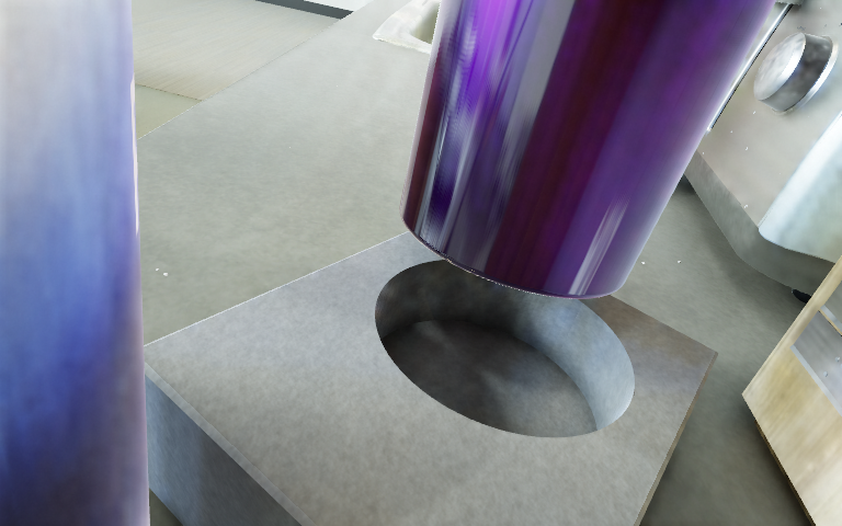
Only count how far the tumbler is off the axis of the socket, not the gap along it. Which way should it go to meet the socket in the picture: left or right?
Right
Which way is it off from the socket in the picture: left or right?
Left
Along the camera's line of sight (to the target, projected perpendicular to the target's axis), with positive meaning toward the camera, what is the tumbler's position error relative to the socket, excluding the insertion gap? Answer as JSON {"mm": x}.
{"mm": -21.8}
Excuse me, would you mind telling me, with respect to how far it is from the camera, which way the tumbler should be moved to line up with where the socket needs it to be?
Nearer the camera
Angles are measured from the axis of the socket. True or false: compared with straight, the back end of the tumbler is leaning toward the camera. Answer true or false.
false
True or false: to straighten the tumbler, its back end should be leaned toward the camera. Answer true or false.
true
